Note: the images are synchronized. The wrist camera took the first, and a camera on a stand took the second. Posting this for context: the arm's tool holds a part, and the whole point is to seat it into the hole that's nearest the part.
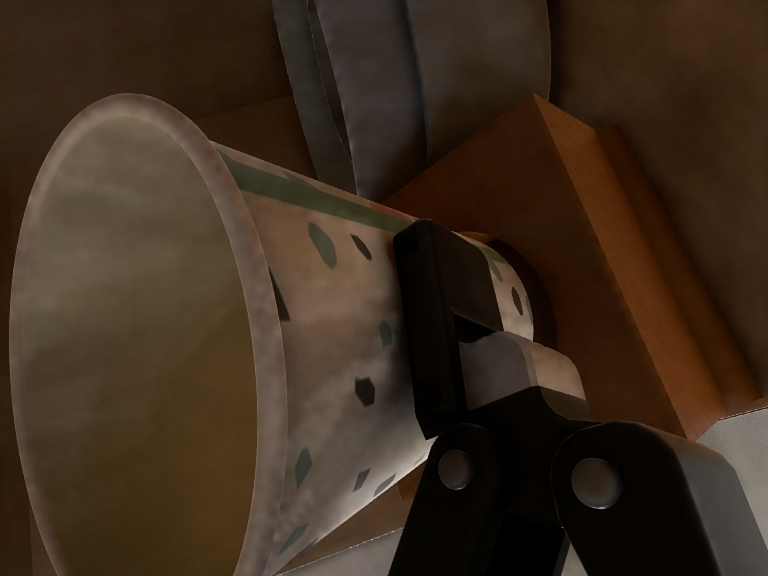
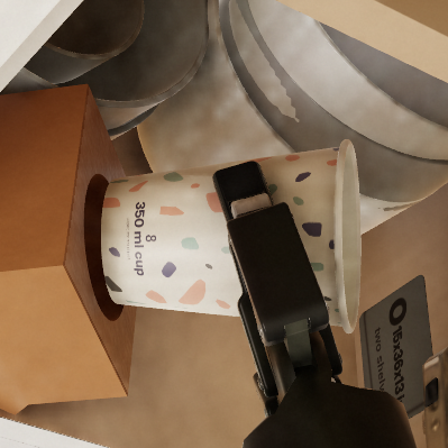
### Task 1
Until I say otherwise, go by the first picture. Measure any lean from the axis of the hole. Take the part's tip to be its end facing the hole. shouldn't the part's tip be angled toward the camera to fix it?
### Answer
yes
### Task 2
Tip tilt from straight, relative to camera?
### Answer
5° away from the camera.
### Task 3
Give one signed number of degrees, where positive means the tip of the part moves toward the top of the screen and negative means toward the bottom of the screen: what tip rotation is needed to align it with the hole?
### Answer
-2
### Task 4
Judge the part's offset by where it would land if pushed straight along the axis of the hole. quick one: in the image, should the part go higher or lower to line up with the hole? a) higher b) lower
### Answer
b
